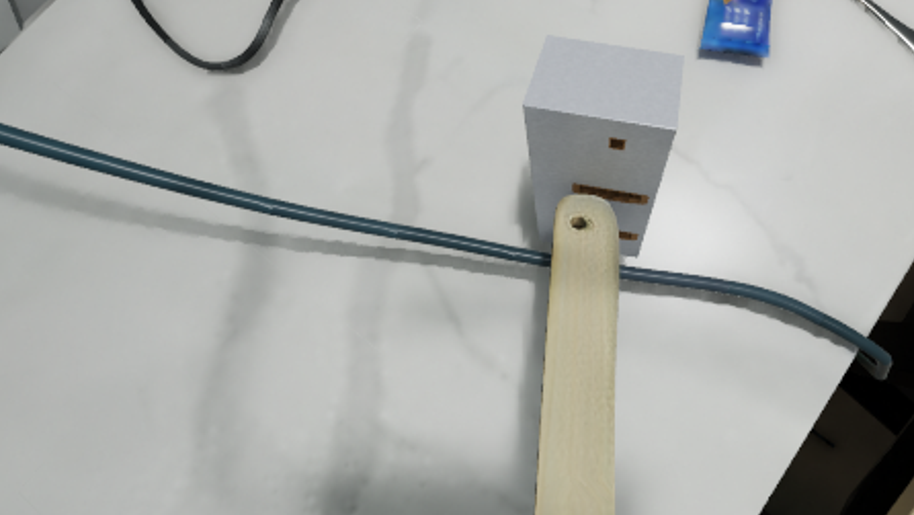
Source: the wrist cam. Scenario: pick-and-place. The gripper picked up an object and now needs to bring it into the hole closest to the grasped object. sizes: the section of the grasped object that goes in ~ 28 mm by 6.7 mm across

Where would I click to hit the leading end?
[585, 198]
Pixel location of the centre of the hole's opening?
[609, 194]
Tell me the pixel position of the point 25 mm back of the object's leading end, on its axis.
[585, 240]
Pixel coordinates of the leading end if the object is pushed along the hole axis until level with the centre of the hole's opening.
[587, 191]
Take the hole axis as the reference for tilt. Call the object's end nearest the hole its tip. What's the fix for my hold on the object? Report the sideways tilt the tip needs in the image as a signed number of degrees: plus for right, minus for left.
9°
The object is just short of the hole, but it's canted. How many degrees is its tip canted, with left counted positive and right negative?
+9°
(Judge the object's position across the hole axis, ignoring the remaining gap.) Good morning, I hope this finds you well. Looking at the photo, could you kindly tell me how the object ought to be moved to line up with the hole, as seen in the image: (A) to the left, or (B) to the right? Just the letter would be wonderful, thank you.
B
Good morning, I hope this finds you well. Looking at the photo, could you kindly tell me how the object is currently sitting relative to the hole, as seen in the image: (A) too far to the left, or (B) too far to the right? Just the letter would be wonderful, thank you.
A
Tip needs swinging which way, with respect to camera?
Toward the camera.
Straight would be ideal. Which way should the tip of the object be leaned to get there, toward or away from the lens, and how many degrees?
Toward the lens, 12°
